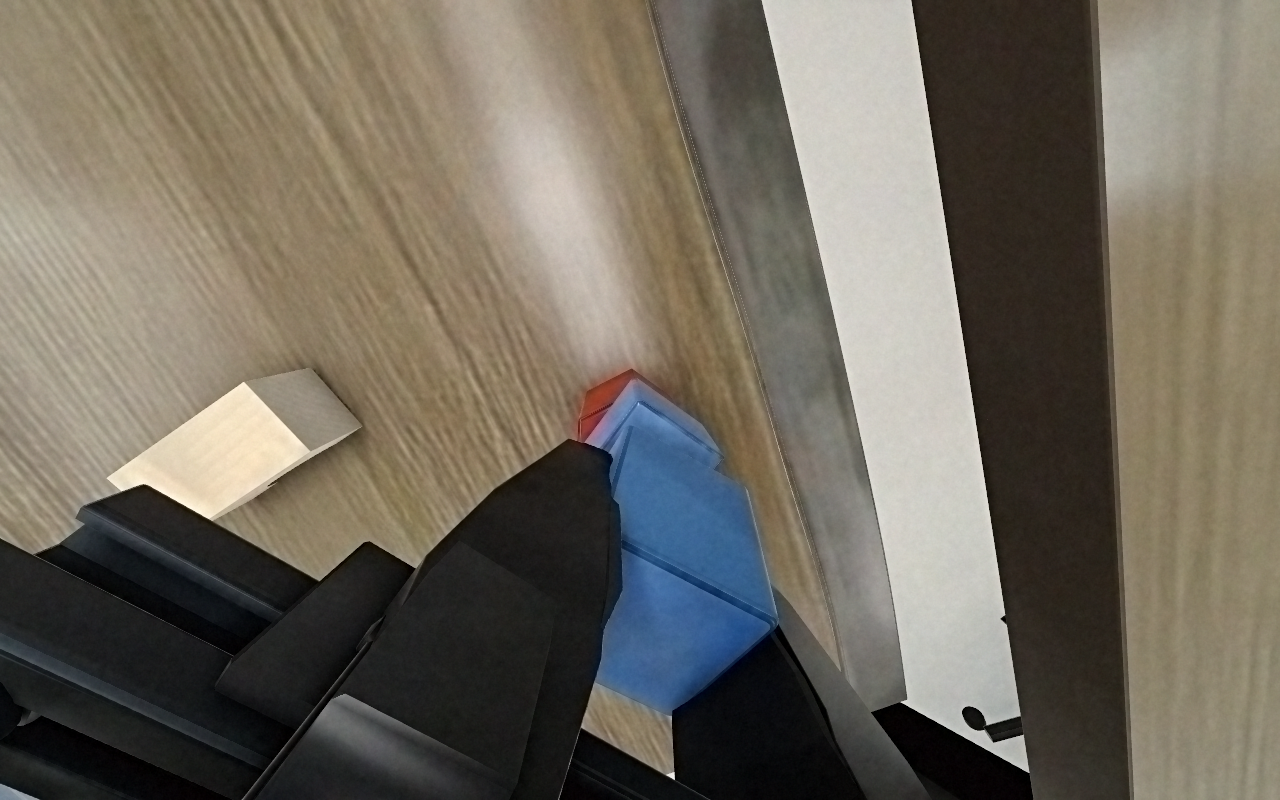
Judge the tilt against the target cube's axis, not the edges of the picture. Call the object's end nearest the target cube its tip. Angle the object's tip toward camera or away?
away
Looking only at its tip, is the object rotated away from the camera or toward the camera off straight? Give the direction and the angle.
Toward the camera, 7°
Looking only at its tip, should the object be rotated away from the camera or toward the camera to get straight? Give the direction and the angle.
Away from the camera, 7°
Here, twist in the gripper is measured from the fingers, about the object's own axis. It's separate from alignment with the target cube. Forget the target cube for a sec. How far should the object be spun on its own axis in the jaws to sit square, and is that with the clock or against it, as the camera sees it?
8 degrees with the clock
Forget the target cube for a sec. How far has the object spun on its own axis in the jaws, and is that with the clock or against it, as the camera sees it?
8 degrees against the clock
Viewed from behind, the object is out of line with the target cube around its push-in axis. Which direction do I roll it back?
Clockwise
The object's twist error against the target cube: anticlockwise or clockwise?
The twist error is anticlockwise.
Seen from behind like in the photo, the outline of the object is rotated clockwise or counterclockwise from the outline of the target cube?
counterclockwise
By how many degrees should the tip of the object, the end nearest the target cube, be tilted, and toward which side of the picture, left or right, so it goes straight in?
12° to the left
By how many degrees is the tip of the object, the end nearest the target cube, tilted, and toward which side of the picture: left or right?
12° to the right
